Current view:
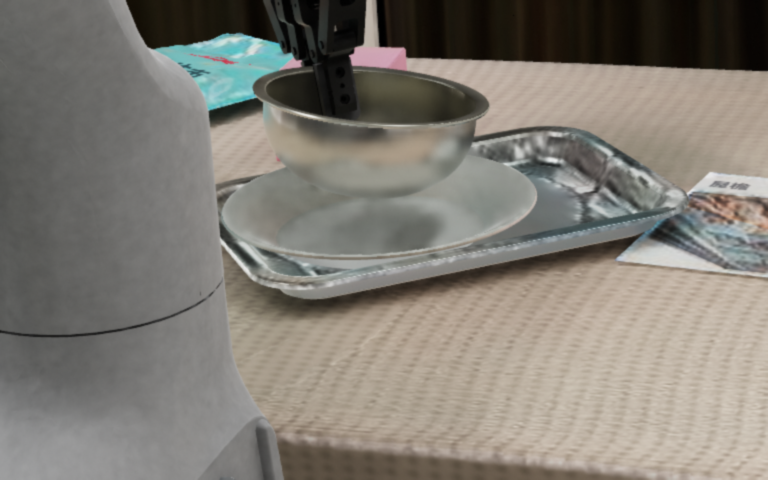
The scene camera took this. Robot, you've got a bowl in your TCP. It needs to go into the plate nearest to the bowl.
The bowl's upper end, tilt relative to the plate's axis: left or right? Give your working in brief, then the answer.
Leading end at (364, 182)
50 mm back along its center line: (370, 99)
If it were straight, that would be at (357, 100)
The difference has a component of 13.1 px right
At about 1.74 px/mm, that's 13.1 / 1.74 = 7.5 mm
Its upper end leans asin(7.5 / 50) = 9° that way, so its leading end points left
Final answer: right

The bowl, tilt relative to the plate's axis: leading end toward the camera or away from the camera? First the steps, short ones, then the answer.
Leading end at (364, 182)
50 mm back along its center line: (370, 99)
If it were straight, that would be at (357, 100)
The difference has a component of 1.3 px away from the camera
At about 0.51 px/mm, that's 1.3 / 0.51 = 2.5 mm
Its upper end leans asin(2.5 / 50) = 3° that way, so its leading end points toward the camera
Final answer: toward

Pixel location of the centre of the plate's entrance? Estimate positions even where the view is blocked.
(377, 200)

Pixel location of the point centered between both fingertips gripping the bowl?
(335, 108)

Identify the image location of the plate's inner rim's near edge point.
(382, 252)

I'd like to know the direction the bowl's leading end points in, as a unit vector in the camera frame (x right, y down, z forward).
[-0.08, 0.95, 0.29]

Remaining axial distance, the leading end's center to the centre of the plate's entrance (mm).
10.5 mm

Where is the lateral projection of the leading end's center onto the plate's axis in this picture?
(376, 183)

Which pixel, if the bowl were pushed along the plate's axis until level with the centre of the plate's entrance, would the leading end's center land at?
(365, 199)

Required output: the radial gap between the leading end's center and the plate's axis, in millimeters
7.5 mm
